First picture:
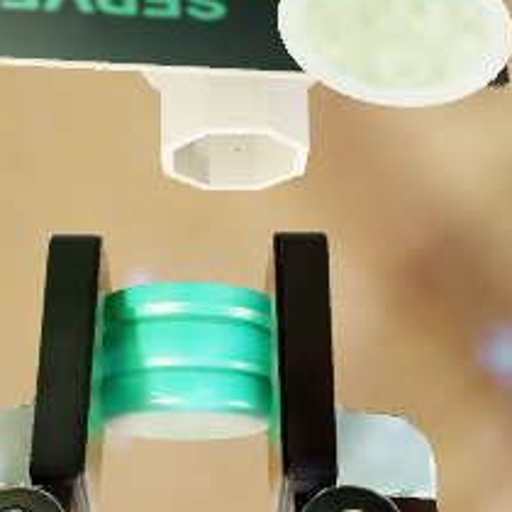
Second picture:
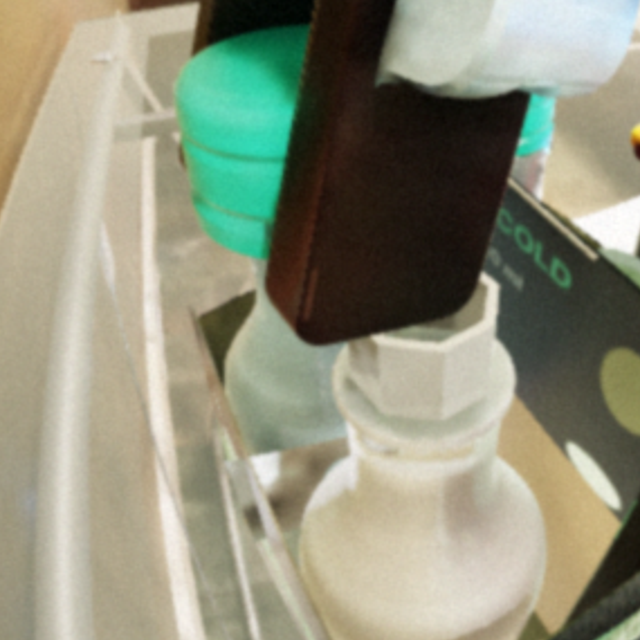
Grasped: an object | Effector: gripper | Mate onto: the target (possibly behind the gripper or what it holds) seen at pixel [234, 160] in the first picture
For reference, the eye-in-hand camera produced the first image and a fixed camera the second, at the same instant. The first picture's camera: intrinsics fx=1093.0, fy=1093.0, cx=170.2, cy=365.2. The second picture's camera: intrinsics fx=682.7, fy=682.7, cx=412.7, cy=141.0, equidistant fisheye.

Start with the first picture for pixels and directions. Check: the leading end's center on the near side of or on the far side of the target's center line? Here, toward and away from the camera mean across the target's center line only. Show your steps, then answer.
The first picture: leading end at (186, 308), target at (234, 160)
The second picture: leading end at (304, 195), target at (423, 296)
Let g be the gap along the axis, d the offset away from the first picture's camera, and s the offset to the right in the first picture
s ≈ -6.5 mm
In the first picture it looks 20.1 mm out along the axis: 0.91 g + 0.42 d + 0.01 s = 20.1
In the second picture it looks -13.6 mm across the axis (right is positive): -0.81 d + 0.59 s = -13.6
Solving: g = 16.6 mm, d = 12.1 mm
=> Far side
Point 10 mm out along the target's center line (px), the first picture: (234, 231)
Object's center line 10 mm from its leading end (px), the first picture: (186, 378)
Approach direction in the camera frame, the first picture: [0.01, -0.97, 0.24]
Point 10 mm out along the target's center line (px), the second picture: (423, 234)
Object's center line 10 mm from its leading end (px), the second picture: (296, 116)
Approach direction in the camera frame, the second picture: [0.01, 0.88, 0.47]
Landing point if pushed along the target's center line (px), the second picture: (317, 304)
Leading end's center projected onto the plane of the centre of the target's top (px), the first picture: (187, 197)
